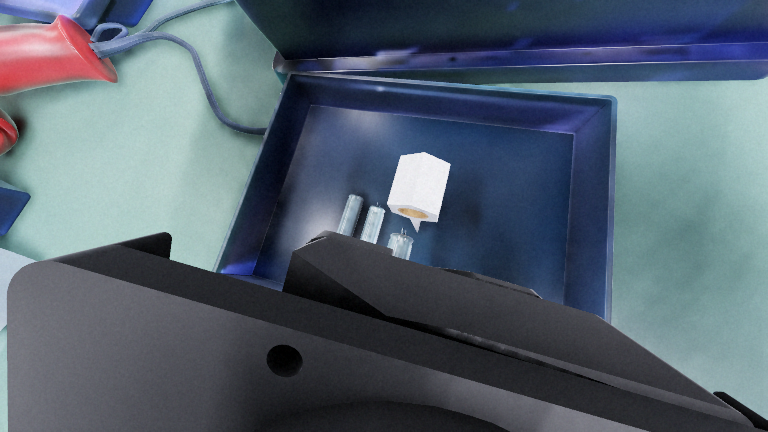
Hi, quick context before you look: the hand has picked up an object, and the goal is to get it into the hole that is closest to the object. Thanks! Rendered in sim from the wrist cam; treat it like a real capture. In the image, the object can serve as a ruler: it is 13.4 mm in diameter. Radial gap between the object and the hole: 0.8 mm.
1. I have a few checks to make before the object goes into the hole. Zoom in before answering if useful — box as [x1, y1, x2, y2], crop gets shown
[360, 180, 460, 280]
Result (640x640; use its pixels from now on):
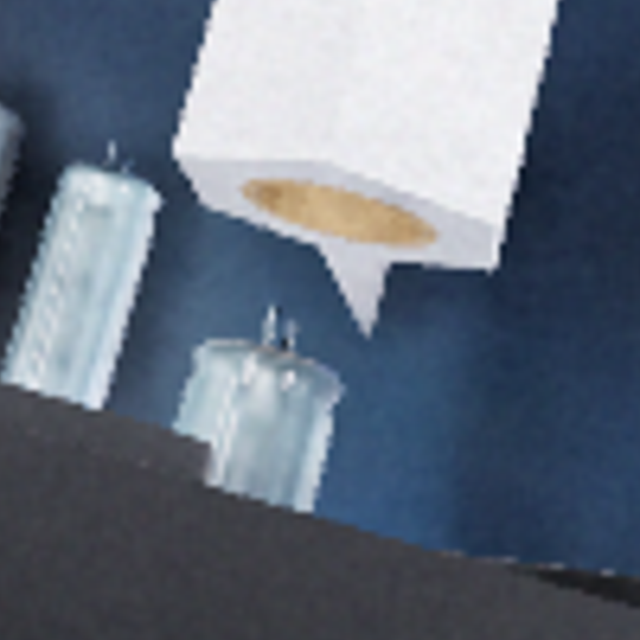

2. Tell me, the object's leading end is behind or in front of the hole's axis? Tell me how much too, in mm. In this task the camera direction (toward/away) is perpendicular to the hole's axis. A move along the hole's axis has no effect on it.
Unclear from this view: probably between 1.0 mm behind and 12.0 mm behind. I'd look again from closer, or from another side.

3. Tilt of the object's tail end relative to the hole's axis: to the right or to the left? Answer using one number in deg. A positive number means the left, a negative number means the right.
0

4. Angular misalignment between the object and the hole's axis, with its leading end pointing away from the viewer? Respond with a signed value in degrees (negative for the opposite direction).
-1

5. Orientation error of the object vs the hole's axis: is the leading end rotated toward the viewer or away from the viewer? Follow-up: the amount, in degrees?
toward, 1 degree
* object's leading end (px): (284, 313)
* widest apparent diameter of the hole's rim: 168 px
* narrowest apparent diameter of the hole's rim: 40 px
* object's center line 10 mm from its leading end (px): (255, 419)
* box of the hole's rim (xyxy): [257, 184, 420, 241]
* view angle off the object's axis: 81 degrees
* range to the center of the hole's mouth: 13.5 cm
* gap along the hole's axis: 9.4 mm
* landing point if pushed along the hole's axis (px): (309, 216)
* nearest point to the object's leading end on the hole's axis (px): (312, 314)
